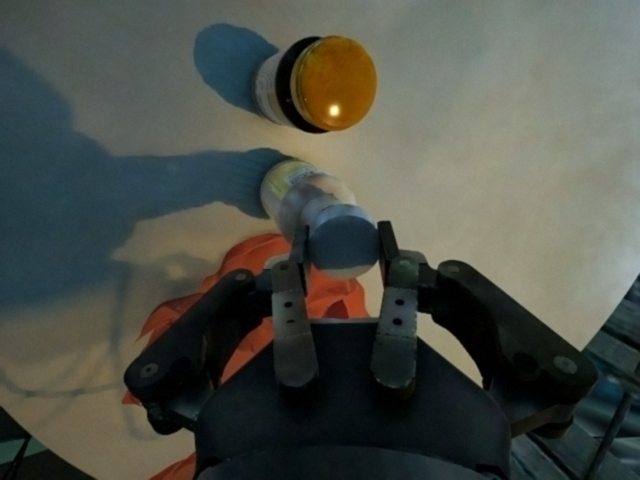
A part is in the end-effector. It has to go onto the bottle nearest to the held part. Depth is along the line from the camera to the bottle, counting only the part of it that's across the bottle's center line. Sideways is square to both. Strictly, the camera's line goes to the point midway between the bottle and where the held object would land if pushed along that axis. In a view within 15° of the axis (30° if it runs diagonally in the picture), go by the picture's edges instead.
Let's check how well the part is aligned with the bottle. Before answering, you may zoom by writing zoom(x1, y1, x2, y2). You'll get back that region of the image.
zoom(290, 180, 420, 310)
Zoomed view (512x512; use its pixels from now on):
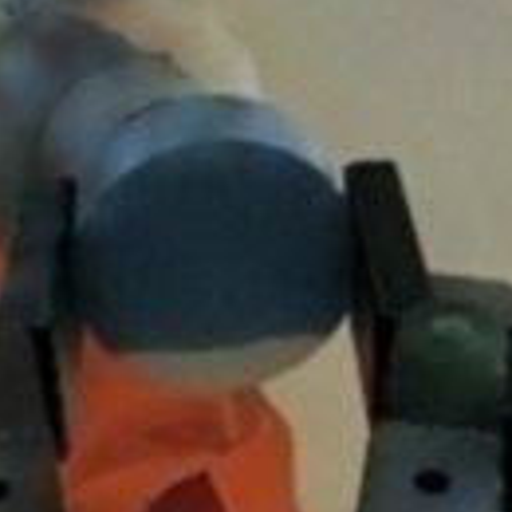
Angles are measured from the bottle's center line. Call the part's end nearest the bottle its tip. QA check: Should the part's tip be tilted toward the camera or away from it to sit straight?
The tip should be tilted 10° toward the camera.
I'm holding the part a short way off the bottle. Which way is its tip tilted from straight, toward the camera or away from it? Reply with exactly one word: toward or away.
away
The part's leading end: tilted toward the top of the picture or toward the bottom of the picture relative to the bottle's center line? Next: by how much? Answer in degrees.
Up, 16 degrees
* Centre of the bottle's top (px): (176, 193)
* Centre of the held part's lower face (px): (206, 220)
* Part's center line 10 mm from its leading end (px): (213, 253)
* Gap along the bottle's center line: 11.2 mm
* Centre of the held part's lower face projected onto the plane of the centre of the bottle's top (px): (175, 194)
